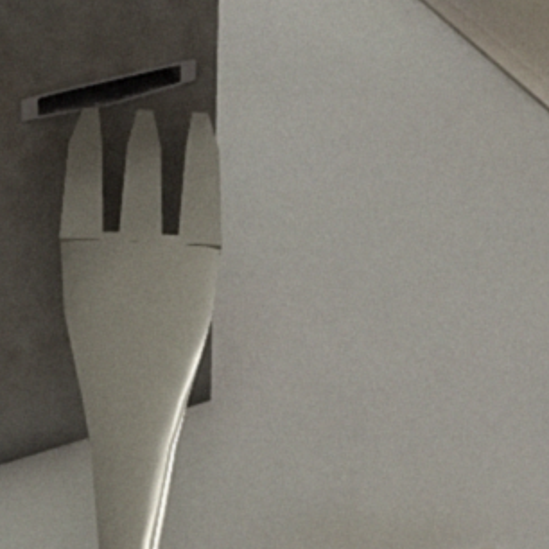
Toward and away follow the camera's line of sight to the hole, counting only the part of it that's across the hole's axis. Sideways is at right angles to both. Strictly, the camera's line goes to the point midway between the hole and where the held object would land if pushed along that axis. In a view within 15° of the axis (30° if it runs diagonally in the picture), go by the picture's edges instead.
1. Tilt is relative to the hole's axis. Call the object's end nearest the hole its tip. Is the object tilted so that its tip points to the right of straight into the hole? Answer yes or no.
yes

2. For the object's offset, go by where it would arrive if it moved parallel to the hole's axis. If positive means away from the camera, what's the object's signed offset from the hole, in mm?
+1.2 mm

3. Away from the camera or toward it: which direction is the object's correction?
Toward the camera.

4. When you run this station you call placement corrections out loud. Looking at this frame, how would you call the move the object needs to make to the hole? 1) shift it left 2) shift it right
1

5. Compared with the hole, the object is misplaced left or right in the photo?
Right

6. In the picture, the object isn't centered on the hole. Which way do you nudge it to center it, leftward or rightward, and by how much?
Leftward, 1.6 mm
